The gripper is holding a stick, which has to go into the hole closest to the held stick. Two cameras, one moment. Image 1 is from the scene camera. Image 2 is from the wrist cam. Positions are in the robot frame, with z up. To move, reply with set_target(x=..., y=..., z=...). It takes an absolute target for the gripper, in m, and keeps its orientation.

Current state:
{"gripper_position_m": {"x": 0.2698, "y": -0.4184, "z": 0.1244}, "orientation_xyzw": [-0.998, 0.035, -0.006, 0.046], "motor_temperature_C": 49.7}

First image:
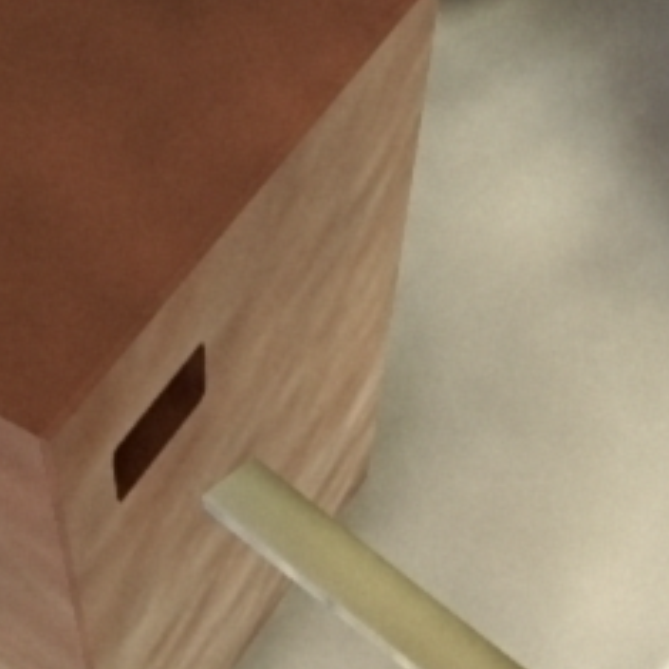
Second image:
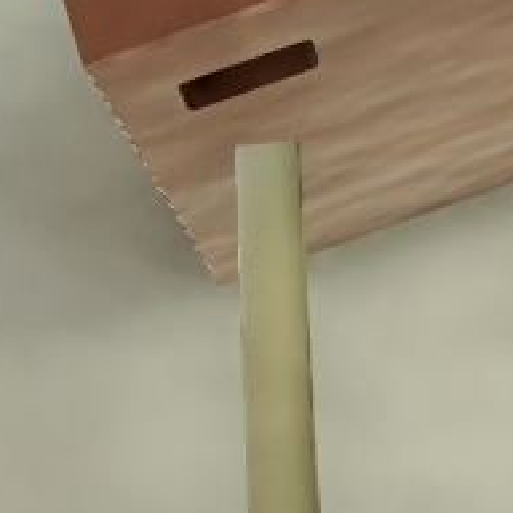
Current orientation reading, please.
[-0.998, 0.035, -0.006, 0.046]
